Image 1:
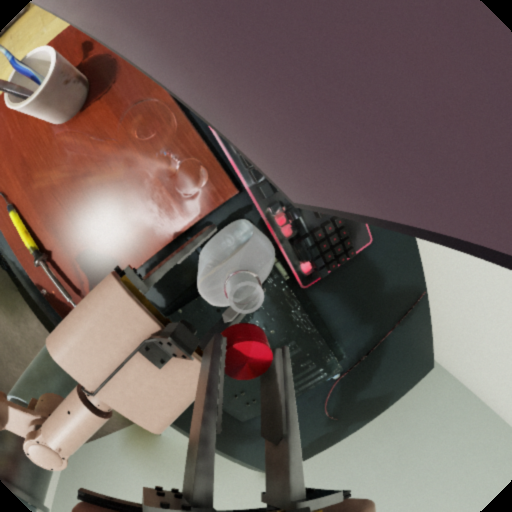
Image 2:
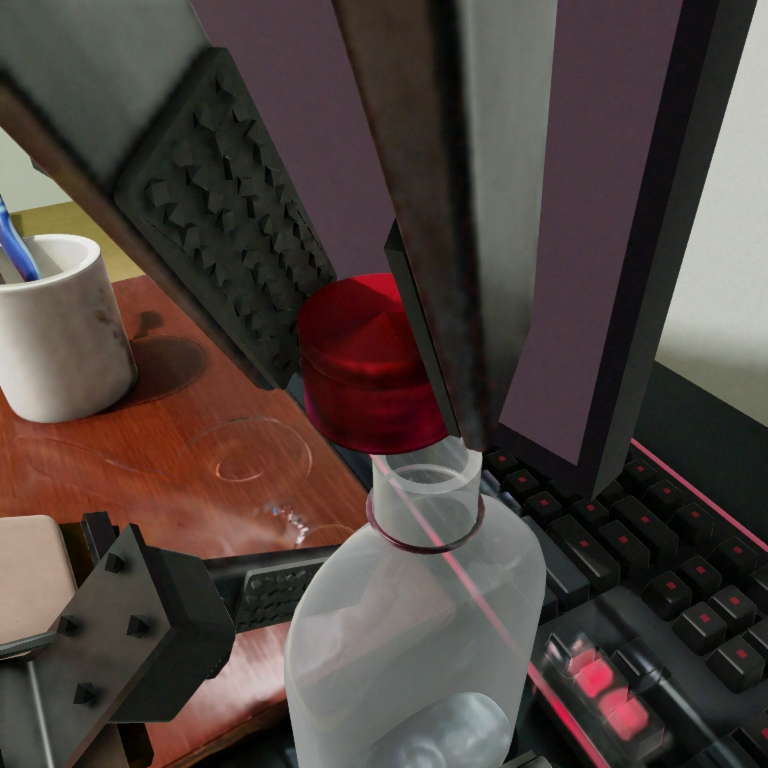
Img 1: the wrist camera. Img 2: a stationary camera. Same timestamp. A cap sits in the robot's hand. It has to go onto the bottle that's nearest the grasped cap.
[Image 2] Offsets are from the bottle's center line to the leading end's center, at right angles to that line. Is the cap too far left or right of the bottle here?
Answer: left
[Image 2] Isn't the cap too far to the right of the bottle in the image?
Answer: No
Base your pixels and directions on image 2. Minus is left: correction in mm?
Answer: 8 mm
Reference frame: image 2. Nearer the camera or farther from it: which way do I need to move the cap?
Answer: Farther from it.
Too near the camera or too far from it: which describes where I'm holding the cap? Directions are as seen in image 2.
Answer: Too near the camera.
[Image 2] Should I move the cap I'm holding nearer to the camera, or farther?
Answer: I should move it farther.
